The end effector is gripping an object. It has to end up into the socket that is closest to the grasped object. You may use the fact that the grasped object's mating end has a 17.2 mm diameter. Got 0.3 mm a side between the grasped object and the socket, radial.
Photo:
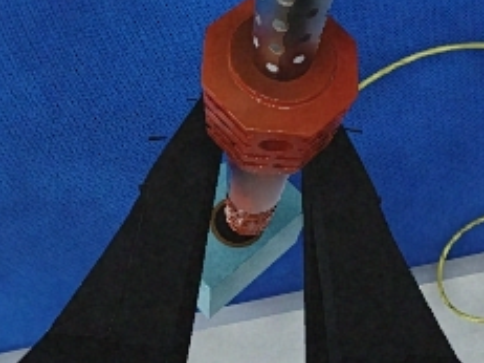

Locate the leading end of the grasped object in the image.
[248, 213]

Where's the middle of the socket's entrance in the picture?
[237, 221]

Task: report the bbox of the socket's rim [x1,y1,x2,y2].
[214, 200, 260, 242]

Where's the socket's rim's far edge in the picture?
[241, 200]

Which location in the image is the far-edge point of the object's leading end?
[252, 192]

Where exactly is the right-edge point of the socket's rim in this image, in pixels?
[260, 224]

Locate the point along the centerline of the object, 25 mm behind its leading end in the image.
[252, 196]

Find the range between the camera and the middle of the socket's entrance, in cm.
19.2 cm

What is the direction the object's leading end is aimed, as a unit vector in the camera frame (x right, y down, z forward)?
[-0.10, 0.34, 0.94]

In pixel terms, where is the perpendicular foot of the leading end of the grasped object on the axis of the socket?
[239, 211]

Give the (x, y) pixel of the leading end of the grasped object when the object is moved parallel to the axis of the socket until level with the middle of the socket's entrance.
[246, 222]

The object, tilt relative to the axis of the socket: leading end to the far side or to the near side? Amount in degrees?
12° to the far side

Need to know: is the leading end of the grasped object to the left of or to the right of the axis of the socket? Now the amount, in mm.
3.5 mm right

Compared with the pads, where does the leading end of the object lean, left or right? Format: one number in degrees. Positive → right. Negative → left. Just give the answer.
0
